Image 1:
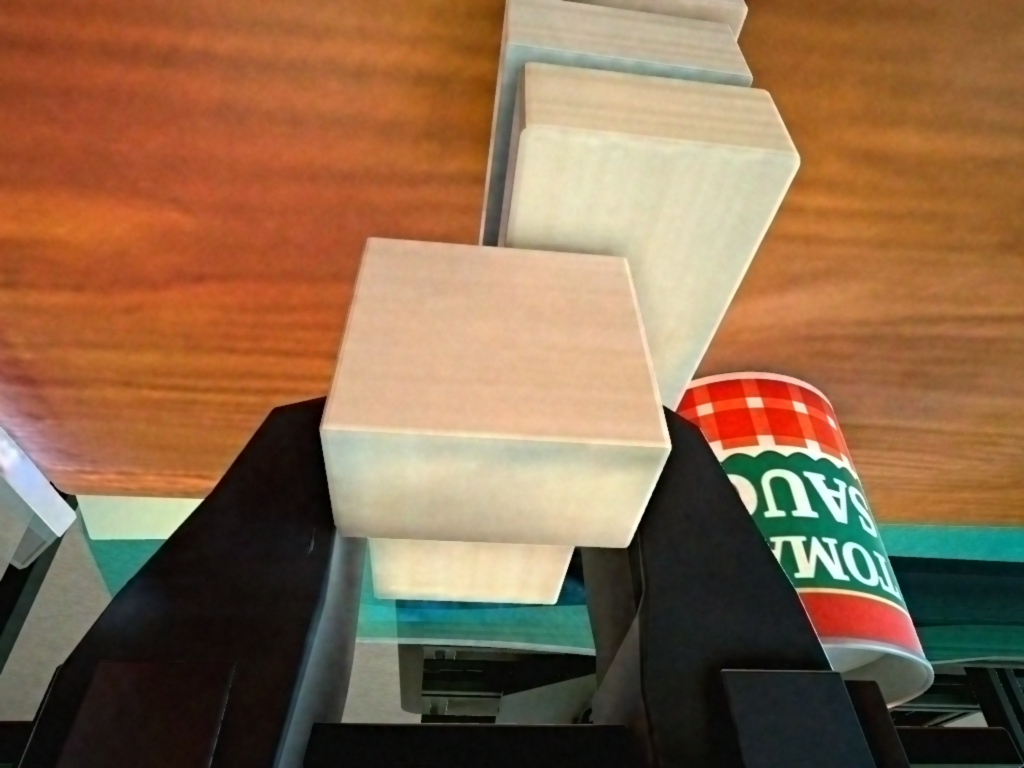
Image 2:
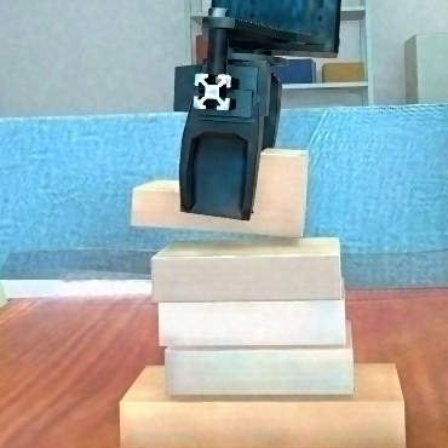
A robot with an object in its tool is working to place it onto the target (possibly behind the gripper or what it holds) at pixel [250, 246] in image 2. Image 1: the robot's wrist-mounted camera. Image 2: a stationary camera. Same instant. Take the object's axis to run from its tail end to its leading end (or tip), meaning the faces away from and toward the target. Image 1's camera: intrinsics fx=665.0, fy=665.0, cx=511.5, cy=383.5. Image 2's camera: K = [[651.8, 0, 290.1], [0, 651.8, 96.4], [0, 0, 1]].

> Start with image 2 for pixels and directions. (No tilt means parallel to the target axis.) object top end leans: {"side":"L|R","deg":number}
{"side":"R","deg":5.0}
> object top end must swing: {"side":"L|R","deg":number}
{"side":"L","deg":5.0}
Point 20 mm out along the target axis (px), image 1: [616, 471]
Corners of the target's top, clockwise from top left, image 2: [148, 257], [172, 239], [340, 235], [341, 254]
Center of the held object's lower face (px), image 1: [480, 419]
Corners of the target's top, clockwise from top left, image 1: [518, 124], [811, 155], [648, 471], [474, 461]
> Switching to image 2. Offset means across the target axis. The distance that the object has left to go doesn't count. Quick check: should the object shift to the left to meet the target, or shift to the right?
It should shift to the right.
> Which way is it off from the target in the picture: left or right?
Left
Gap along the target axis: 4.8 mm
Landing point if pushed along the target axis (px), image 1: [481, 393]
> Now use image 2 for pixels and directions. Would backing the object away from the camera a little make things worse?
Yes
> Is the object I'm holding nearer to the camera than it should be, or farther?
It's farther than it should be.
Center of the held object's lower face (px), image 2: [222, 224]
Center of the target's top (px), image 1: [601, 346]
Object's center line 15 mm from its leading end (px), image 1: [478, 507]
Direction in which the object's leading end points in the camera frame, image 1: [-0.02, -0.72, 0.70]
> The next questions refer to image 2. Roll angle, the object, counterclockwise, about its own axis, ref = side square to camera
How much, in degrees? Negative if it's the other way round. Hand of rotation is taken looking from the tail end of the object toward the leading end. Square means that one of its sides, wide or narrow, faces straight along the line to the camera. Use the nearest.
-8.6
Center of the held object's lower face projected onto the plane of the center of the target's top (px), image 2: [222, 237]
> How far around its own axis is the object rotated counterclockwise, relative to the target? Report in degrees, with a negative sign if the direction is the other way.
0.5
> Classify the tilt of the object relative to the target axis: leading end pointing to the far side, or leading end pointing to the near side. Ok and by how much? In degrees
0.8 degrees to the far side
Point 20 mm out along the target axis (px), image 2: [248, 187]
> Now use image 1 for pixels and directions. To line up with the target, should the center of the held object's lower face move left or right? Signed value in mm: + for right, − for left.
17.4
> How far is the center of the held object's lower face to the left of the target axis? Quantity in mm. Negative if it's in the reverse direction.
17.4
